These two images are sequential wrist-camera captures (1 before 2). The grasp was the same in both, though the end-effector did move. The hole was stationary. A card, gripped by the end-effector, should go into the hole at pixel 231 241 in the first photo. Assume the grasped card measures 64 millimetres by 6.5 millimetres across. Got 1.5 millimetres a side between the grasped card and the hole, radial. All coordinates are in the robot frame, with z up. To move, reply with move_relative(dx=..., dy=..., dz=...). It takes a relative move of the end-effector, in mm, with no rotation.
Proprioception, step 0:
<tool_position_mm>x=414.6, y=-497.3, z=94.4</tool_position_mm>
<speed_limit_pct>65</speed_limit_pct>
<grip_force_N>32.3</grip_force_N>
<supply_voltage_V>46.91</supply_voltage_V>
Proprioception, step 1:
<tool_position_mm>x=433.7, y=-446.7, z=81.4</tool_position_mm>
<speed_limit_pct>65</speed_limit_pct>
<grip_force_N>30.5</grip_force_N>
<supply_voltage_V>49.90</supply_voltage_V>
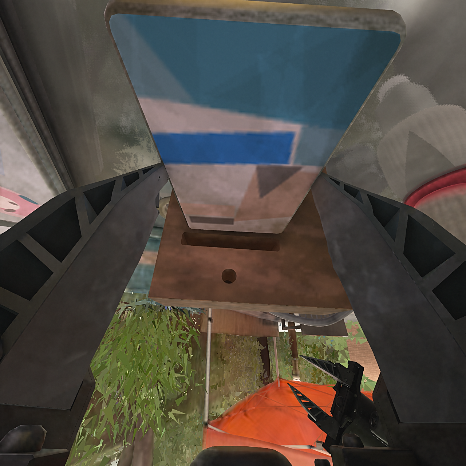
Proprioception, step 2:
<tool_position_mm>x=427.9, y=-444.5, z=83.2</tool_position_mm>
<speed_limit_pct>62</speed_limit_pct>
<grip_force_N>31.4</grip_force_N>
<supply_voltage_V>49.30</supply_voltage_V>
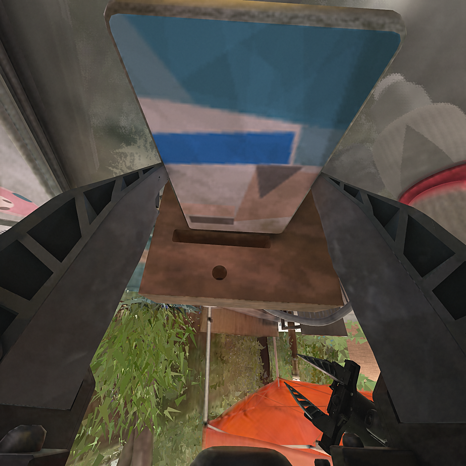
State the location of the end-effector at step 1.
x=433.7, y=-446.7, z=81.4

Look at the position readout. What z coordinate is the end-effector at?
83.2

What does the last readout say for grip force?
31.4 N
